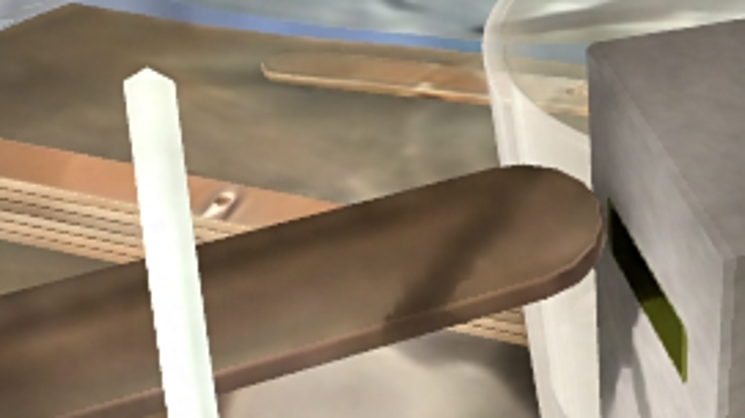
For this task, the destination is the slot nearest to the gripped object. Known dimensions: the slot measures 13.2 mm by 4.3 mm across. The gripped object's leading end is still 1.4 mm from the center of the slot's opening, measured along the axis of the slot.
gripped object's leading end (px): (600, 209)
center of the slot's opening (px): (645, 287)
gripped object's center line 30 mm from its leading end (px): (103, 344)
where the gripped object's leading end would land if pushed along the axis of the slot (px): (622, 204)
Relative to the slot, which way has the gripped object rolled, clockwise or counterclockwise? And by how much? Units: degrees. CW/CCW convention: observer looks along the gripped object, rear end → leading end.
clockwise, 6.7 degrees
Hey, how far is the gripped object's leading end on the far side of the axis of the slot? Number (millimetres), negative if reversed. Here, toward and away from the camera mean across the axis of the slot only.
+1.0
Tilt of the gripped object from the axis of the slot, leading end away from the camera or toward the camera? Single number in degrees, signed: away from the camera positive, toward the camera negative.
-2.7
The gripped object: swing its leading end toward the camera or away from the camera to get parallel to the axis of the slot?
away
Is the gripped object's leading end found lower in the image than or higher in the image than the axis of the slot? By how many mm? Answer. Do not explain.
higher, 5.5 mm
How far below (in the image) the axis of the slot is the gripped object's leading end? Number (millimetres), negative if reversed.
-5.5
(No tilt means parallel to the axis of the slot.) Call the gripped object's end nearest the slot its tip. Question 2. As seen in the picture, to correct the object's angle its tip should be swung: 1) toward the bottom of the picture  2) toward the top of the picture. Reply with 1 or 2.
1
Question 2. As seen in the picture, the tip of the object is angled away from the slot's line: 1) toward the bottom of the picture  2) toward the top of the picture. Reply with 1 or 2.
2
